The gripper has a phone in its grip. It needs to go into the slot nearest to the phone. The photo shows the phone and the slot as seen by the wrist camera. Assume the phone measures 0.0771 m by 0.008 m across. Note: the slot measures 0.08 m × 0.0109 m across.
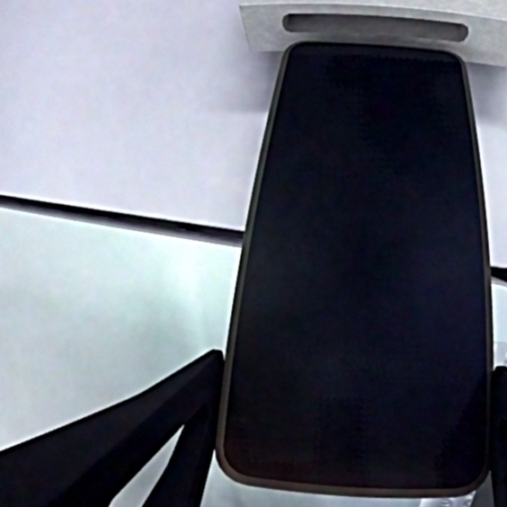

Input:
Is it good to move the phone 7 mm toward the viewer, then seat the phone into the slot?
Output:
Not yet. Tilt the phone's rear end 3 deg away from the viewer, pivoting on its leading end. Then make that move, and push it straight in.
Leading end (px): x=375, y=47
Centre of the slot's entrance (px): x=376, y=25
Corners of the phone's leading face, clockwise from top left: x=296, y=38, x=454, y=49, x=451, y=60, x=297, y=49
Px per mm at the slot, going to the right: 2.4
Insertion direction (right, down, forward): [0.05, -0.93, 0.35]
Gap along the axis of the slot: 6 mm
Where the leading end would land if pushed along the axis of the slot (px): x=375, y=37
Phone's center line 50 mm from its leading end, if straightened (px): x=375, y=141
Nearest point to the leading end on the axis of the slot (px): x=376, y=34
